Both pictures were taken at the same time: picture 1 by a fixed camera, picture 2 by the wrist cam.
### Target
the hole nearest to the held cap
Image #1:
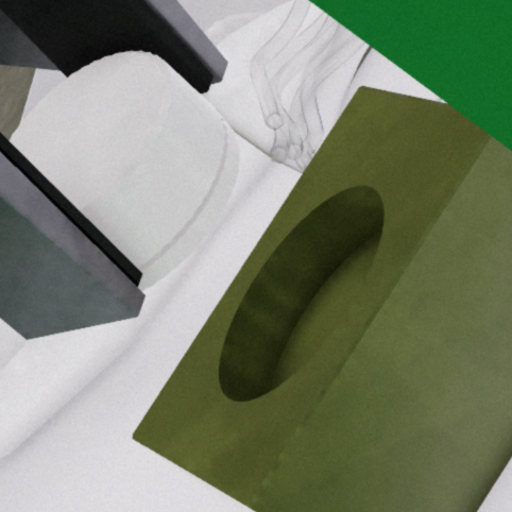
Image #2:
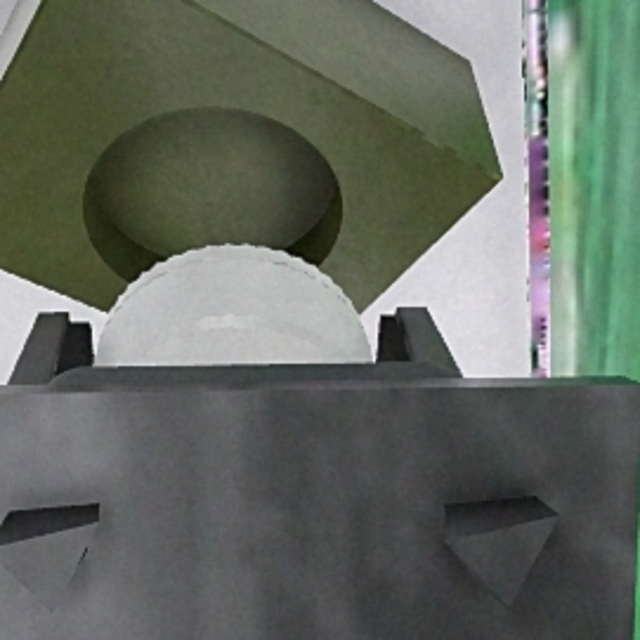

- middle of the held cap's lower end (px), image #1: x=147, y=210
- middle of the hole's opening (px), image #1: x=300, y=292
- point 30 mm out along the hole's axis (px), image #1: x=159, y=194
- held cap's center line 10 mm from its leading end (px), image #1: x=108, y=173
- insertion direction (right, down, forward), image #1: [0.76, 0.54, 0.37]
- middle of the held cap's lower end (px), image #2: x=232, y=362
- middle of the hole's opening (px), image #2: x=212, y=217
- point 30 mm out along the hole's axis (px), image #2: x=208, y=355
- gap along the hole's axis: 31 mm
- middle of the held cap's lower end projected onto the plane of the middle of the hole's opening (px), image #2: x=233, y=221
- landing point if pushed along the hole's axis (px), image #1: x=291, y=310

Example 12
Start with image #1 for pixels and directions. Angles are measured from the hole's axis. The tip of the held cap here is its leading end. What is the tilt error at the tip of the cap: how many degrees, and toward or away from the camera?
12° away from the camera

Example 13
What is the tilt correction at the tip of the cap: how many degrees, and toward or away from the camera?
12° toward the camera

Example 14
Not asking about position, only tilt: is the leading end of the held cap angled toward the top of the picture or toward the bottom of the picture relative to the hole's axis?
down

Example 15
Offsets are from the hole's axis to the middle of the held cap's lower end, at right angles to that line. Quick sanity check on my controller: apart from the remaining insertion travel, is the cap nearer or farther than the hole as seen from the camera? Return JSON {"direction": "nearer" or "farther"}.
{"direction": "nearer"}

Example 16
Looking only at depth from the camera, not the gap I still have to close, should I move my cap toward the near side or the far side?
Toward the far side.

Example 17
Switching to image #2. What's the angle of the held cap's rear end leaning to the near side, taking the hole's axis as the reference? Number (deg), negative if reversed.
14
